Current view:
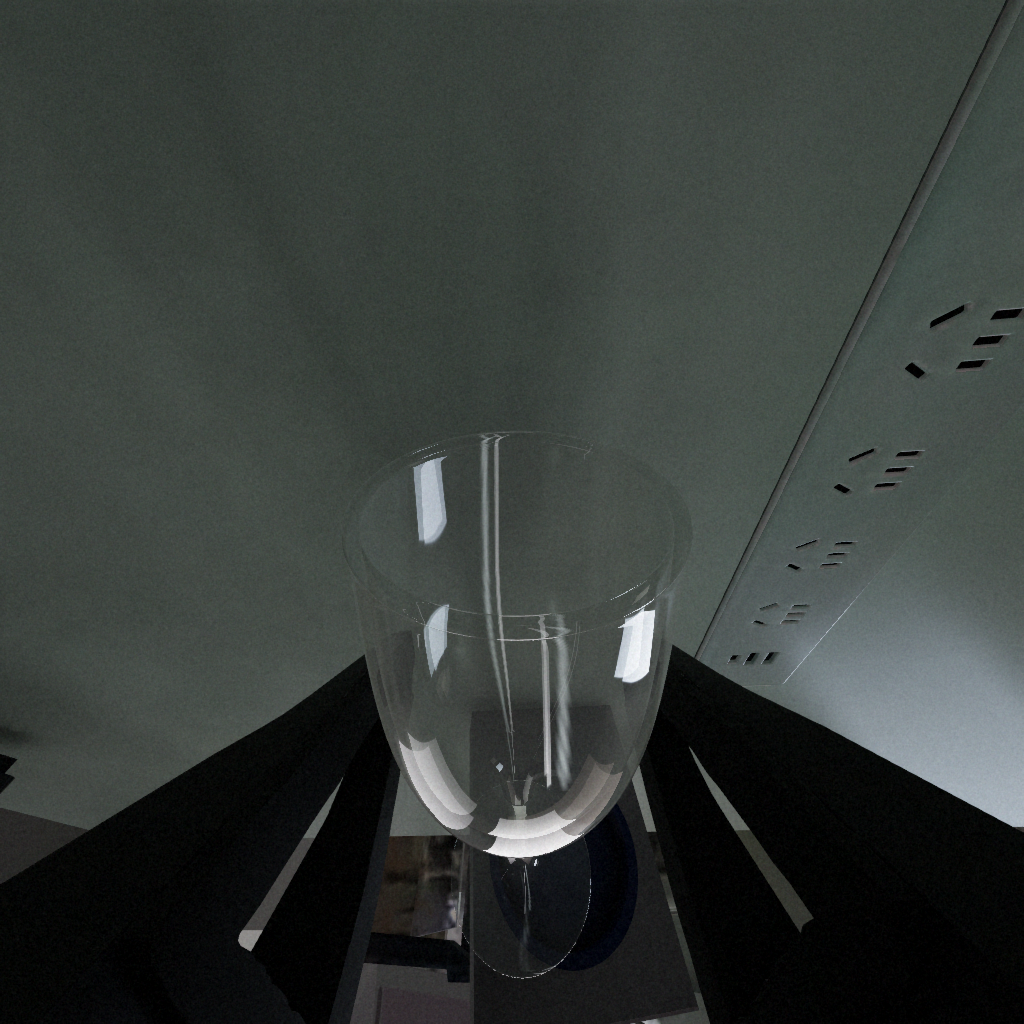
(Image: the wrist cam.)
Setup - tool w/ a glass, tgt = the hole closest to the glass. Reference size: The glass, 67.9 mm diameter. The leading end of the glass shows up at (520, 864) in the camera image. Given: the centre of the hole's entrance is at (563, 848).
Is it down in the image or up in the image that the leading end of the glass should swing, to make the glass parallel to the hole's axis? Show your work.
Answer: Leading end at (520, 864)
50 mm back along its center line: (520, 832)
If it were straight, that would be at (538, 845)
The difference has a component of 13.1 px up in the image
At about 3.31 px/mm, that's 13.1 / 3.31 = 4.0 mm
Its tail end leans asin(4.0 / 50) = 5° that way, so its leading end points down in the image
Answer: Up
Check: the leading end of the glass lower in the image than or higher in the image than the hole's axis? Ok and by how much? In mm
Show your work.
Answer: Leading end at (520, 864), hole at (563, 848)
Gap along the axis ≈ 7.3 mm
Pushed straight in, it lands at (518, 866)
Its miss has a component of 18.9 px down in the image
Scale that way ≈ 2.7 px/mm
Offset = 18.9 / 2.7 = 7.0 mm
Answer: 7.0 mm lower
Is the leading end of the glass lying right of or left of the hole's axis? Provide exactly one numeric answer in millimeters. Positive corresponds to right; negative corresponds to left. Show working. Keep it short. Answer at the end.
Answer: Leading end at (520, 864), hole at (563, 848)
Gap along the axis ≈ 7.3 mm
Pushed straight in, it lands at (518, 866)
Its miss has a component of 45.6 px left
Scale that way ≈ 1.91 px/mm
Offset = 45.6 / 1.91 = 23.9 mm
Answer: -23.9
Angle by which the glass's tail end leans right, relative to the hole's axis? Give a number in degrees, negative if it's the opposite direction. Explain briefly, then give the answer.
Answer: Leading end at (520, 864)
50 mm back along its center line: (520, 832)
If it were straight, that would be at (538, 845)
The difference has a component of 17.1 px left
At about 2.42 px/mm, that's 17.1 / 2.42 = 7.1 mm
Its tail end leans asin(7.1 / 50) = 8° that way, so its leading end points right
Answer: -8
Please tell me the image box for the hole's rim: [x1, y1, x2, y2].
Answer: [498, 770, 628, 952]
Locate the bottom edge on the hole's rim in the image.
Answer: (572, 953)
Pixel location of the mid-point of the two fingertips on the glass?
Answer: (515, 646)
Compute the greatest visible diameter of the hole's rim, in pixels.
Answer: 185
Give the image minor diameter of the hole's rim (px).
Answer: 127
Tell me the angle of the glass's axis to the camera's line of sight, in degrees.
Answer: 11
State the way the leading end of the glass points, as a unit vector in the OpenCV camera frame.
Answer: [0.02, 0.83, 0.56]
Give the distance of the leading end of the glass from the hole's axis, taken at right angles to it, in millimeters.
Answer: 24.9
